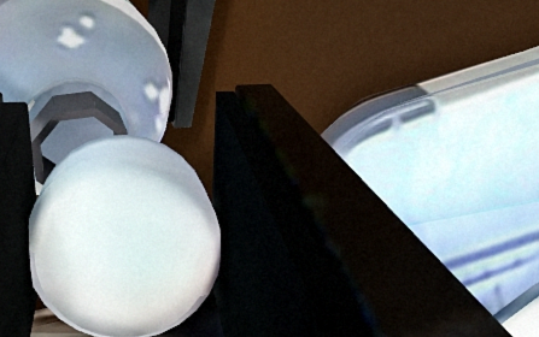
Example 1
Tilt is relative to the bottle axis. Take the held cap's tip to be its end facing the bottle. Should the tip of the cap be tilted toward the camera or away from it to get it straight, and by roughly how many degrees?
Toward the camera, 13°
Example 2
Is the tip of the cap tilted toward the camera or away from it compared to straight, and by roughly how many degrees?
Away from the camera, 13°
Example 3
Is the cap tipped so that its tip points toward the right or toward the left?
Its tip points toward the right.
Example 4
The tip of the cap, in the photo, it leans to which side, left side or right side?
right
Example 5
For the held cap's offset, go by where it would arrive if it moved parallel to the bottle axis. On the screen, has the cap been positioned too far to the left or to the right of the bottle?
It has been positioned too far to the right.
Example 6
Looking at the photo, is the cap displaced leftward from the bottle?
No
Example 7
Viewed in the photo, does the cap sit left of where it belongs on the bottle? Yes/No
No
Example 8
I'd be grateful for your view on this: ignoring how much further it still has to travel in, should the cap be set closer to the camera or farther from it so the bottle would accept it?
farther
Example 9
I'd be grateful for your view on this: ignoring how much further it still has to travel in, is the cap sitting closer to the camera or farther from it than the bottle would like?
closer
